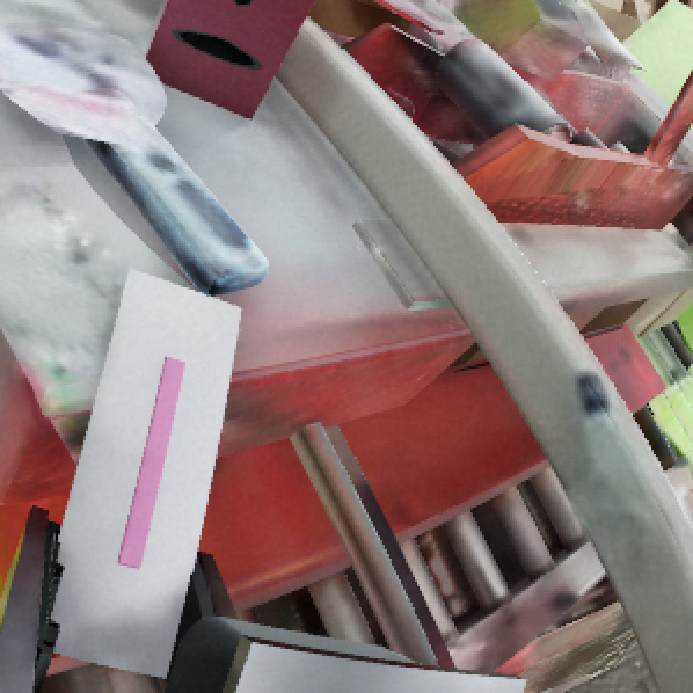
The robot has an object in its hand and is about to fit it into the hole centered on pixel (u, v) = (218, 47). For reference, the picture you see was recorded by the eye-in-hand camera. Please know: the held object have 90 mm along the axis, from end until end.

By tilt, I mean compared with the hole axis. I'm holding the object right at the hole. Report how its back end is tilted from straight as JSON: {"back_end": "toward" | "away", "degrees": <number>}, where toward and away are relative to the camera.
{"back_end": "away", "degrees": 14}
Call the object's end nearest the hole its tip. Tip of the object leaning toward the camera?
Yes
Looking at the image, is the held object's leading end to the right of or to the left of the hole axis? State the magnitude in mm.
left, 2.8 mm
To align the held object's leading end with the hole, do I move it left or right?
right
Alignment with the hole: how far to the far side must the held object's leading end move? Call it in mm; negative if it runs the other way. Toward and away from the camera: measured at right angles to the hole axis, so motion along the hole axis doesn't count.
-14.4
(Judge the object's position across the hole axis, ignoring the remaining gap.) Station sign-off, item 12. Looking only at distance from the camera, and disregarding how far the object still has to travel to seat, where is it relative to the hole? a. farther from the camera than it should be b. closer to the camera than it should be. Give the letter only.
a
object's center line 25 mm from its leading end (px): x=167, y=379
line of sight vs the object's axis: 58°
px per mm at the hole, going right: 2.7
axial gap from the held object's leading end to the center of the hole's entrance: 113.5 mm
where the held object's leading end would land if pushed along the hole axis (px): x=208, y=81
